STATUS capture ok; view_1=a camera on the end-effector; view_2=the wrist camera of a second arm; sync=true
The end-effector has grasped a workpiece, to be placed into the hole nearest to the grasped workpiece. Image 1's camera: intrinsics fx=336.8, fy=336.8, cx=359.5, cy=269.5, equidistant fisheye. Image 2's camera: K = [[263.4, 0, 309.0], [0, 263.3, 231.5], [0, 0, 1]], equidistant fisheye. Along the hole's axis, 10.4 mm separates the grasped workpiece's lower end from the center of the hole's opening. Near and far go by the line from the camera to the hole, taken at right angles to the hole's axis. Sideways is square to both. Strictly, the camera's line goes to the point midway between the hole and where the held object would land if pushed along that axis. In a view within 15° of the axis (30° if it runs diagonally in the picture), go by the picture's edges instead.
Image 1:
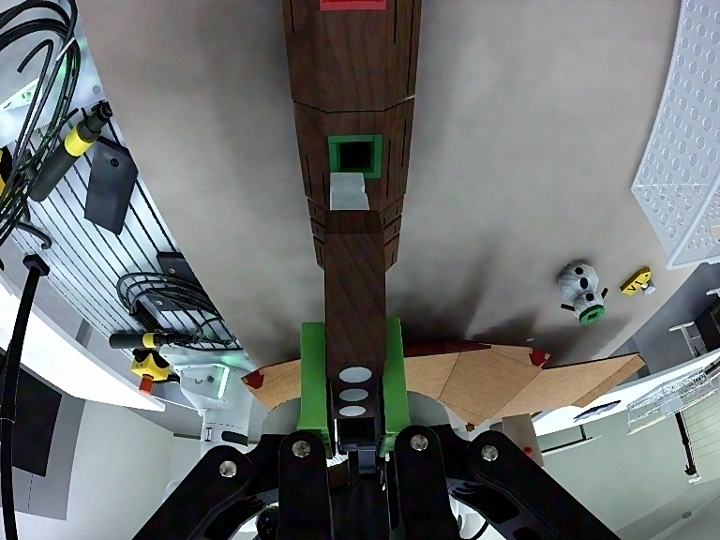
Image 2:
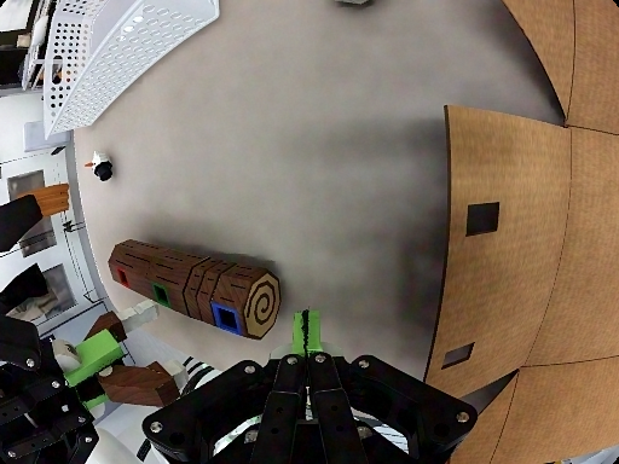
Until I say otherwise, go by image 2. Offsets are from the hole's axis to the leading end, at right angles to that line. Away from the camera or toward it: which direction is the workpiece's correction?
Away from the camera.
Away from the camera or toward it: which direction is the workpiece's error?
Toward the camera.
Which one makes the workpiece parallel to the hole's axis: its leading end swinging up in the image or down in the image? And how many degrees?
Up, 5.8°
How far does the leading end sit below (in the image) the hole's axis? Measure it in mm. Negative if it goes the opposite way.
6.1
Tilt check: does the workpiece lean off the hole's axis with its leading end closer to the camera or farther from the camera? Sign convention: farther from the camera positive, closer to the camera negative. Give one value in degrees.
-5.7
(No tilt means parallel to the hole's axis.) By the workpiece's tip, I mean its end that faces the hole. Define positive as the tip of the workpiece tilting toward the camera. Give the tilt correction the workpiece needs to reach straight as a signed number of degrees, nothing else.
-5.7
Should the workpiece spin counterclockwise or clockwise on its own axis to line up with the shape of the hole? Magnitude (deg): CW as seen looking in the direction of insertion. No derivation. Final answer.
Counterclockwise, 4.0°
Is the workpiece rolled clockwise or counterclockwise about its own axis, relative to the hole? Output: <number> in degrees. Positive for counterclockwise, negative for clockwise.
-4.0
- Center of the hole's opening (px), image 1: (355, 157)
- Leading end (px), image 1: (345, 182)
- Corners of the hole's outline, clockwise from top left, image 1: (337, 143), (373, 142), (372, 171), (338, 172)
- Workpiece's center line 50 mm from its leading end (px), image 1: (353, 269)
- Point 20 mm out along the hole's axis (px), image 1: (357, 186)
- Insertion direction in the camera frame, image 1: [-0.04, -0.77, 0.63]
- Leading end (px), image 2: (156, 307)
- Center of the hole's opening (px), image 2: (161, 295)
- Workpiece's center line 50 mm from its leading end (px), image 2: (101, 332)
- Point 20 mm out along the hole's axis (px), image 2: (142, 306)
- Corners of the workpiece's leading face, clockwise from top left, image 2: (152, 299), (158, 304), (160, 315), (154, 309)
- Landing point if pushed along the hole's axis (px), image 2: (165, 301)
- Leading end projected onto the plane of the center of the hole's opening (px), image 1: (345, 167)
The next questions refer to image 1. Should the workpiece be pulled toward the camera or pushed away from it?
pulled
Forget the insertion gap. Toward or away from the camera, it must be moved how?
Toward the camera
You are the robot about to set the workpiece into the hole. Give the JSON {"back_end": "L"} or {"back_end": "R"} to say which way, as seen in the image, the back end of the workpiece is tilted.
{"back_end": "R"}
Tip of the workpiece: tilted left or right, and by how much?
Left by 2.2°
